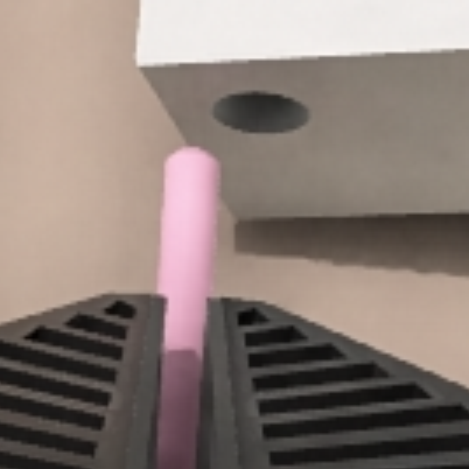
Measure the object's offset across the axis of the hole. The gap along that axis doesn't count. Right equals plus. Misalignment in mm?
-5.3 mm

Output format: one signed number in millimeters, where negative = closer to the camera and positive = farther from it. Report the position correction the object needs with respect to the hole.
2.4

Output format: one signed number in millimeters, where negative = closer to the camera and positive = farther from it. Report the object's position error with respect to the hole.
-2.4
